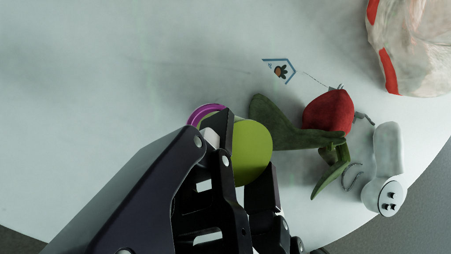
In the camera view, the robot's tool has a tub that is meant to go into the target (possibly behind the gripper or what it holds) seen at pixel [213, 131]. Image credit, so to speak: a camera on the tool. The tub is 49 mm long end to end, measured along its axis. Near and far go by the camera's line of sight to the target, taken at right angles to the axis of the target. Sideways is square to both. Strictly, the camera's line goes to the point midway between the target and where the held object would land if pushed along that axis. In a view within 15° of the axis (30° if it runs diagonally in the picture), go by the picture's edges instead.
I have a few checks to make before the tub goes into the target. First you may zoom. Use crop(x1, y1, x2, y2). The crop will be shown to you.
crop(160, 80, 270, 190)
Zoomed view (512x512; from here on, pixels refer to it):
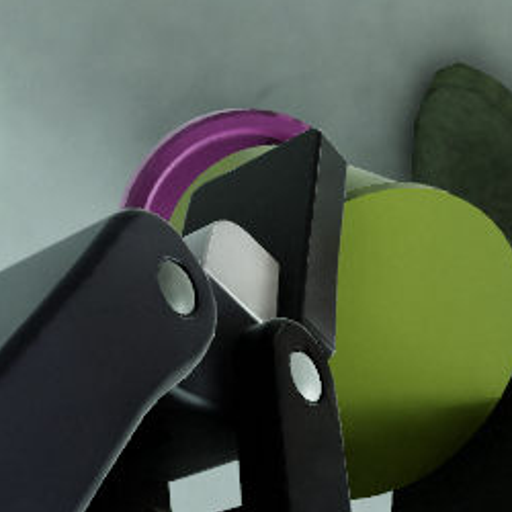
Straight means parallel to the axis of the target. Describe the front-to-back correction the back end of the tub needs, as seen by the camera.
Leaning toward the camera
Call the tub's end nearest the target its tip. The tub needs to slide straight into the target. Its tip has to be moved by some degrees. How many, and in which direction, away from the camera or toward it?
6 degrees, away from the camera.
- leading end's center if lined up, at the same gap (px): [271, 253]
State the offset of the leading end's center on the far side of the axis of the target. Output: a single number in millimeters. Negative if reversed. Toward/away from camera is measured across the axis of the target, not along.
-3.0
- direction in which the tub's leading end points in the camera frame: [-0.41, -0.30, 0.86]
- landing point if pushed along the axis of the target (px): [237, 232]
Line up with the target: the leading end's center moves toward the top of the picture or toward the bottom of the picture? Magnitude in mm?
down, 0.5 mm
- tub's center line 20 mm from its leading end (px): [305, 283]
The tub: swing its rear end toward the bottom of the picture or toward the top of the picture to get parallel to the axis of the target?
up
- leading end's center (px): [259, 243]
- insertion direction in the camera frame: [-0.38, -0.16, 0.91]
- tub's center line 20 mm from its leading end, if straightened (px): [301, 265]
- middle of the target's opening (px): [249, 241]
